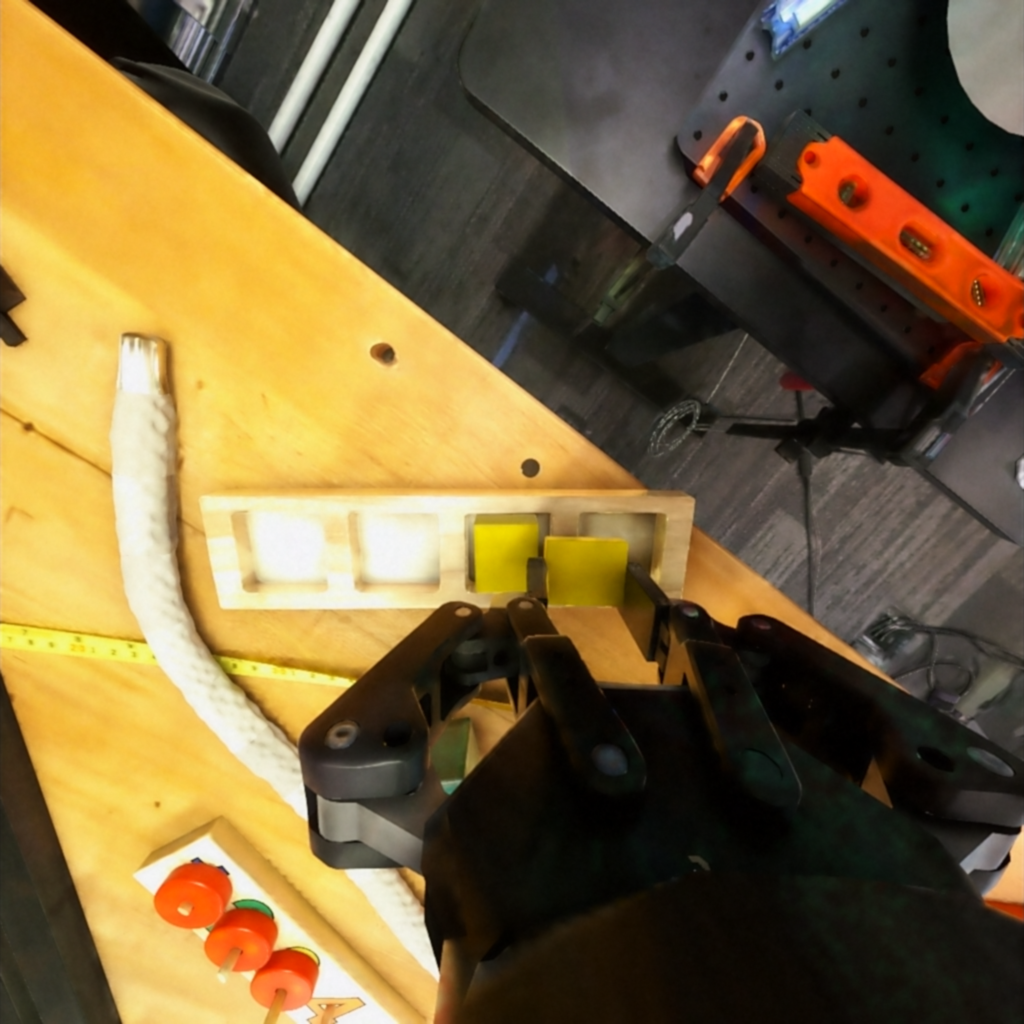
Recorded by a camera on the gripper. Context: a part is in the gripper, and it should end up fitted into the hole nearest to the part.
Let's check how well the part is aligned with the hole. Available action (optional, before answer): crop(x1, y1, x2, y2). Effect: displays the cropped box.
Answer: crop(470, 420, 750, 700)
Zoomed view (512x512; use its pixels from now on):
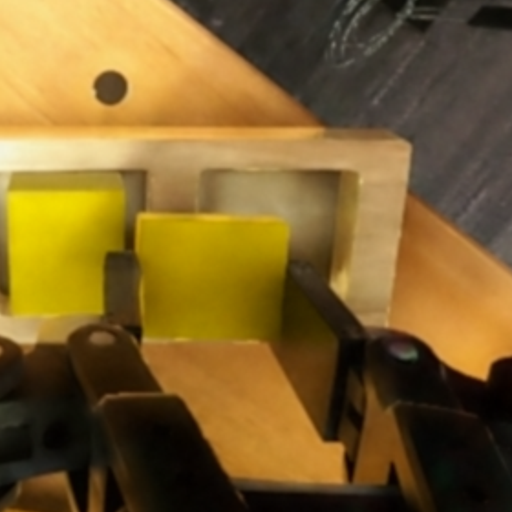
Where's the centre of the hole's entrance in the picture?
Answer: (273, 243)
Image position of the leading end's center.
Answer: (203, 270)
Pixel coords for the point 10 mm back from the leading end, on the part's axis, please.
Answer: (211, 280)
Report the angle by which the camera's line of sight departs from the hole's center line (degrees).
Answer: 26°
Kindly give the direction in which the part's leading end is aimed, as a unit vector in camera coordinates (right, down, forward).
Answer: [0.00, -0.08, 1.00]
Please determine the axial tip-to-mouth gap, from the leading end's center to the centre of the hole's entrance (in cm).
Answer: 1.4 cm
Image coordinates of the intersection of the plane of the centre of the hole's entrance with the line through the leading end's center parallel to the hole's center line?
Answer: (192, 248)
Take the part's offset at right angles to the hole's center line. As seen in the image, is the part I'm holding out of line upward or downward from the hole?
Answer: downward
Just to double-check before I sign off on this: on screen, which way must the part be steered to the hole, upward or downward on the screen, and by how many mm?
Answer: Upward, 1 mm
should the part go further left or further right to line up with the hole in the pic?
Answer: further right
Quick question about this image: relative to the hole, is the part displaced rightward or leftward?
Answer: It's displaced leftward.
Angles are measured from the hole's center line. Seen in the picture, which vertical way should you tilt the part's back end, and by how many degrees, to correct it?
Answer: Down, 10°
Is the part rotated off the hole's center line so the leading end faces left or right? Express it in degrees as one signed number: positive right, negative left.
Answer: 1
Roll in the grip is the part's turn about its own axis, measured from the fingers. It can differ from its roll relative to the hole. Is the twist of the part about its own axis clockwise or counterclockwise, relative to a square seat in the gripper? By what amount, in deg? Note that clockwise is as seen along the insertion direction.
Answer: counterclockwise, 1°
